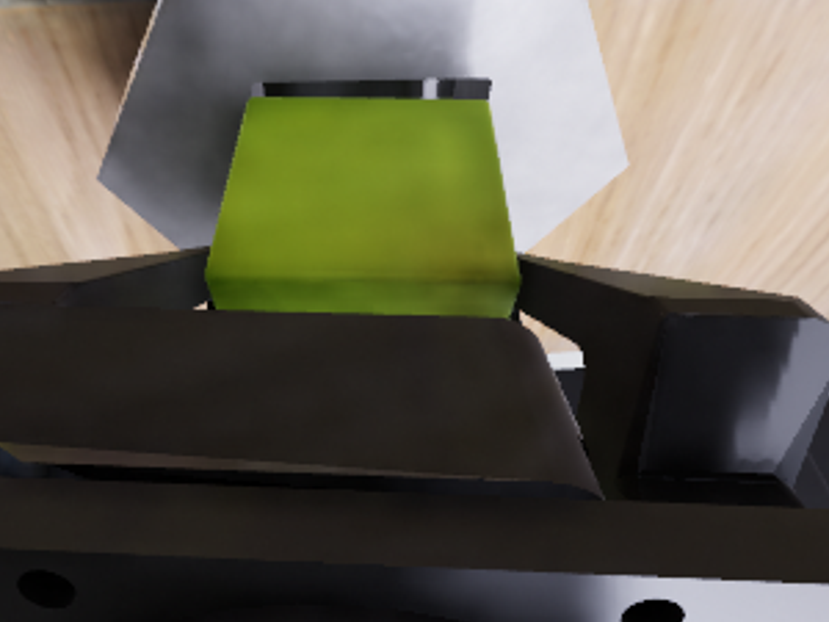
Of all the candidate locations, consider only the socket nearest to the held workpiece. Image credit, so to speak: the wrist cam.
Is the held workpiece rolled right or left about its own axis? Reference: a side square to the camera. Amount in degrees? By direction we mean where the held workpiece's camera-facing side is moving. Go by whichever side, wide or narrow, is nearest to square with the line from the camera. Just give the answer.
left, 1 degree
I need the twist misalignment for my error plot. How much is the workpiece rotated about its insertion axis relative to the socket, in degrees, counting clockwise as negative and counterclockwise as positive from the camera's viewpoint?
2°
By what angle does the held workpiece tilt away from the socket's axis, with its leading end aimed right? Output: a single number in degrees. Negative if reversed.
+6
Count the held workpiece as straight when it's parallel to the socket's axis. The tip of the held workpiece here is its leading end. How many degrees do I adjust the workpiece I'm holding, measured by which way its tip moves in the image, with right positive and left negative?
-6°
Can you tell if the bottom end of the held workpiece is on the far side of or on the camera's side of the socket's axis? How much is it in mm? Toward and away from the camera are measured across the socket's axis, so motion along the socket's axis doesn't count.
far side, 0.3 mm
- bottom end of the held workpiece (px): (366, 183)
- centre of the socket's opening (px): (367, 173)
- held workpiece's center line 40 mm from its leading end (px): (362, 306)
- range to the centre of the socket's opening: 16.5 cm
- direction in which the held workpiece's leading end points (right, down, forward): [0.05, -0.77, 0.63]
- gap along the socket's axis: 3.7 mm
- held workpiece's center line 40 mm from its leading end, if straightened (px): (380, 302)
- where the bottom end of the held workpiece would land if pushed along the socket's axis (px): (365, 174)
